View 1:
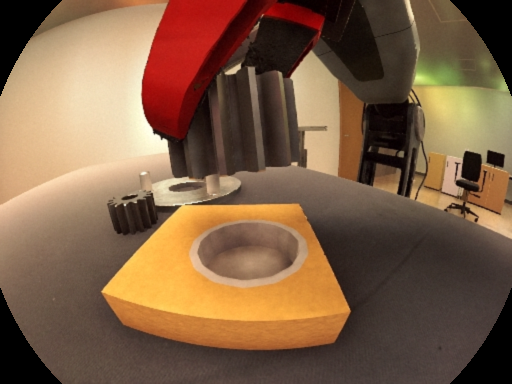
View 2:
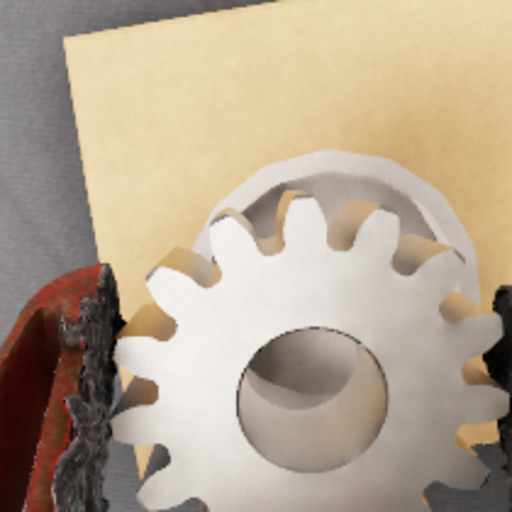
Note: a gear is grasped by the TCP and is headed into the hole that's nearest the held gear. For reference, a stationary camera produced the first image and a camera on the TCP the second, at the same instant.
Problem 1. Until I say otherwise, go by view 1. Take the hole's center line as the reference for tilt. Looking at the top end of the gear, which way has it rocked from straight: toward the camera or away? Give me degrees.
Away from the camera, 2.2°
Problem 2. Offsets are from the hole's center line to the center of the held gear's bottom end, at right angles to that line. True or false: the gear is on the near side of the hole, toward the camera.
True
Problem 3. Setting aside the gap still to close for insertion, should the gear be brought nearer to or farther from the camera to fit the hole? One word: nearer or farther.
farther
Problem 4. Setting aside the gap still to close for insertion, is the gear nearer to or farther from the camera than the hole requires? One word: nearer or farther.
nearer
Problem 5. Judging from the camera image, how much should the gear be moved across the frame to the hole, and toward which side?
2.9 mm toward the right
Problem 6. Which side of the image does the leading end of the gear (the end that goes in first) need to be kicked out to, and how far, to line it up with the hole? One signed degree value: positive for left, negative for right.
4.2°
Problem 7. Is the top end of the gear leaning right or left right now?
Left
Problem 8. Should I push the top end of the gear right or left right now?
Right
